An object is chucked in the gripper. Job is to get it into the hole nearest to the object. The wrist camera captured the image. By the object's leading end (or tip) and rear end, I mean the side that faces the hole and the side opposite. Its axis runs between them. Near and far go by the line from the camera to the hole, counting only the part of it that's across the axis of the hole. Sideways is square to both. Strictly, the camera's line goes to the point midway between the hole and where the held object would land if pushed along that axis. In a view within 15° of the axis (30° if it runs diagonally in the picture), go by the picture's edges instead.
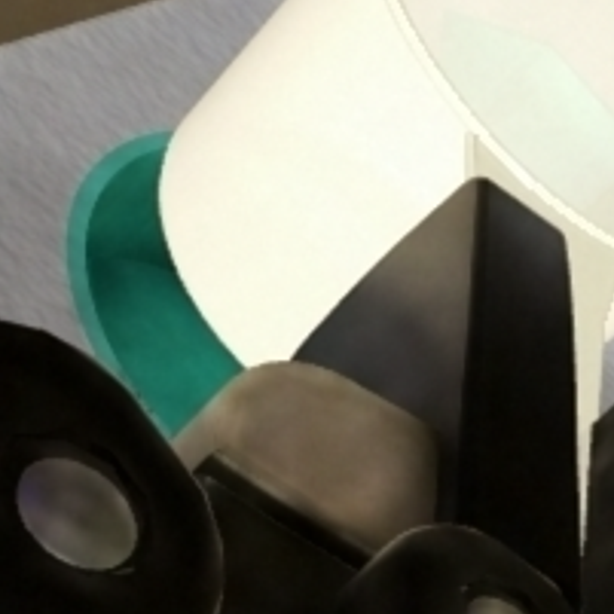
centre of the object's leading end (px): (336, 275)
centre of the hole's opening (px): (291, 322)
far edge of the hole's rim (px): (382, 237)
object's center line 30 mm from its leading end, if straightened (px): (525, 97)
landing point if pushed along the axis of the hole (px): (297, 312)
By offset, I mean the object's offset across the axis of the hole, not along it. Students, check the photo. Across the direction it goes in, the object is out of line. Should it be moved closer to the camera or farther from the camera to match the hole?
Closer
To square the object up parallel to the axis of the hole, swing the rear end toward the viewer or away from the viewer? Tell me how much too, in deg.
toward, 1°
